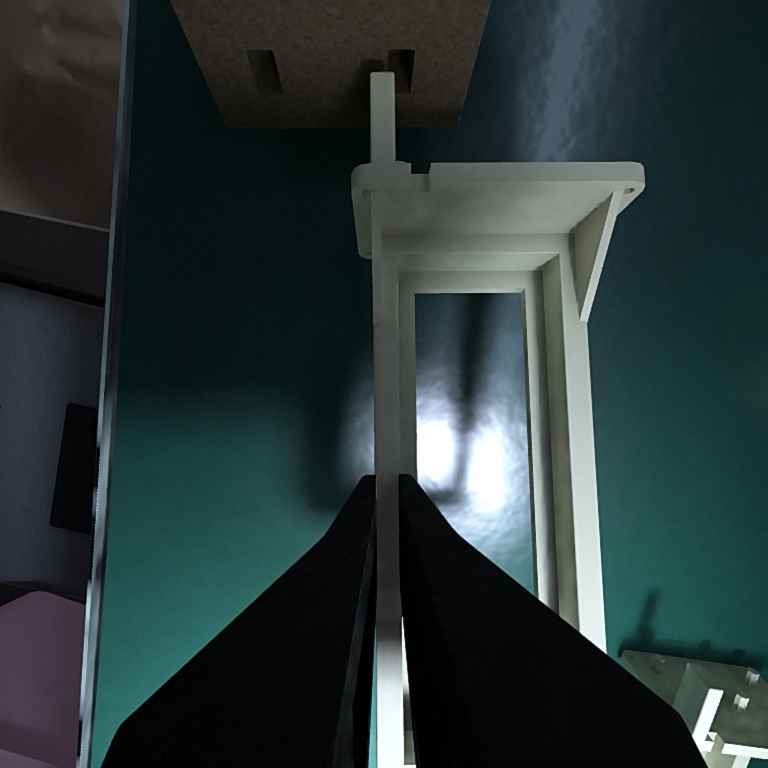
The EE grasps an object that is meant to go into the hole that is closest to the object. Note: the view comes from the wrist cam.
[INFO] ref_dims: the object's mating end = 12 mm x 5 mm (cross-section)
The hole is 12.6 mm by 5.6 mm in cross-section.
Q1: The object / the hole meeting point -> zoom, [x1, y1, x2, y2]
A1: [250, 0, 530, 280]
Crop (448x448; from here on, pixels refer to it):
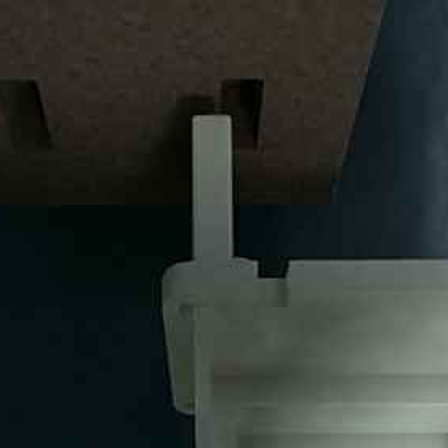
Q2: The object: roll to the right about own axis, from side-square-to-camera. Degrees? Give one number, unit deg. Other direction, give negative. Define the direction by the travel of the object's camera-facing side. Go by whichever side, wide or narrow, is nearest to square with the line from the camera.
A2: 1
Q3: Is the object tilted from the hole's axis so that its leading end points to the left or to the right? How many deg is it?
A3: right, 1°
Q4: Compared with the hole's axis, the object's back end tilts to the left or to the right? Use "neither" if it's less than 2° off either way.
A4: neither
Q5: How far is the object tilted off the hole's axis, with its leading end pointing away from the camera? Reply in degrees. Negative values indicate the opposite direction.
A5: -1
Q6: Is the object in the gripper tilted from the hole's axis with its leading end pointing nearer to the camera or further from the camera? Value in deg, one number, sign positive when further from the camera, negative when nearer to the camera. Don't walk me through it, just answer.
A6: -1
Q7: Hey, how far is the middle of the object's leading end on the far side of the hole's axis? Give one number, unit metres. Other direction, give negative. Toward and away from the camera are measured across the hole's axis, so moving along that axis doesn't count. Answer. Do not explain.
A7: -0.0018
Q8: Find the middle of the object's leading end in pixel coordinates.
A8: [211, 146]
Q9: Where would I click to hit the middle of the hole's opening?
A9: [240, 116]
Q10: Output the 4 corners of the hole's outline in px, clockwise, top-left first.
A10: [221, 79], [264, 78], [256, 149], [218, 149]
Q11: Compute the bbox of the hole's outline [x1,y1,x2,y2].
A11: [218, 78, 264, 149]
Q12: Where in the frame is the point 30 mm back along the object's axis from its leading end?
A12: [213, 359]
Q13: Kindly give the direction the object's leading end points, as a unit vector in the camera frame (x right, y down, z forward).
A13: [-0.01, -0.99, 0.12]
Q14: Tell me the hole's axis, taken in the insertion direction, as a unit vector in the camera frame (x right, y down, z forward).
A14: [-0.03, -0.99, 0.13]
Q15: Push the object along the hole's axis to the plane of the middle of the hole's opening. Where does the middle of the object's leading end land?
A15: [210, 108]
